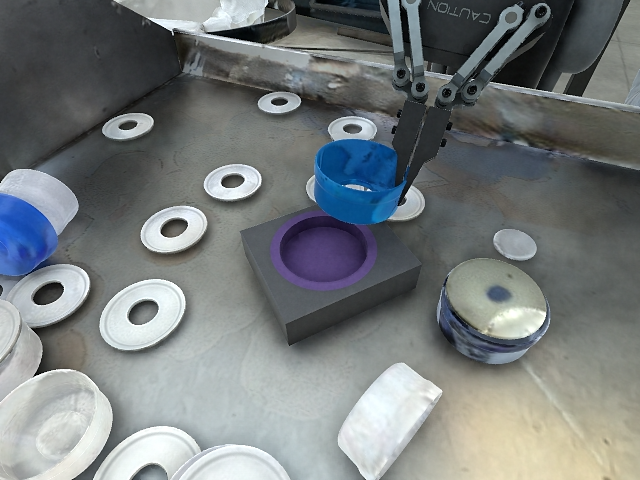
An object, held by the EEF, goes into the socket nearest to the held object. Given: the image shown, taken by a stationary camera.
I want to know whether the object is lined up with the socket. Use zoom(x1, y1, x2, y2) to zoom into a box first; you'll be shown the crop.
zoom(260, 120, 500, 360)
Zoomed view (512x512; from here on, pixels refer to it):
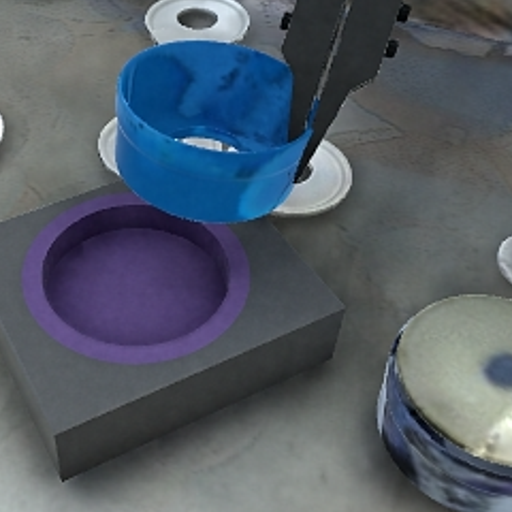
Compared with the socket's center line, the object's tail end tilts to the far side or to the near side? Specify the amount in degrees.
4 degrees to the far side
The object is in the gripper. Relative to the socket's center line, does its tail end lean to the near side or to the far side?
far side
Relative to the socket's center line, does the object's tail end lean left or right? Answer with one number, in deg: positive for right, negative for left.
6
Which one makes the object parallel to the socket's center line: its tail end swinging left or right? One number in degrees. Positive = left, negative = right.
6
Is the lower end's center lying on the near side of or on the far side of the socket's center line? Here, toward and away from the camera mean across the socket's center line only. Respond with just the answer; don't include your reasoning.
far side
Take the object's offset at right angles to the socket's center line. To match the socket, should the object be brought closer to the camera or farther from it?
Closer
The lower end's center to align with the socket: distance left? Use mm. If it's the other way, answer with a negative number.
21.0
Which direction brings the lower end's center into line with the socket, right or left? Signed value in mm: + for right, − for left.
-21.0
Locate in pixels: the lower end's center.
(203, 167)
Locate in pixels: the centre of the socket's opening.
(135, 270)
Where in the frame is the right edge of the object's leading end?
(290, 177)
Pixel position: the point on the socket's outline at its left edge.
(42, 267)
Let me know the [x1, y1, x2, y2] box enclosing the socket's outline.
[41, 204, 229, 346]
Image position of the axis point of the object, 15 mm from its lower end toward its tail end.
(211, 128)
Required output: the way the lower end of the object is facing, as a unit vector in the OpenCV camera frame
[-0.09, 0.72, 0.69]
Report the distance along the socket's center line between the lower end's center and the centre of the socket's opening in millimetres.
26.5 mm
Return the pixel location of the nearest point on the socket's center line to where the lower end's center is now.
(134, 211)
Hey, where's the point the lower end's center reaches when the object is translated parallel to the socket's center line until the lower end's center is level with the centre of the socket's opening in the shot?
(199, 226)
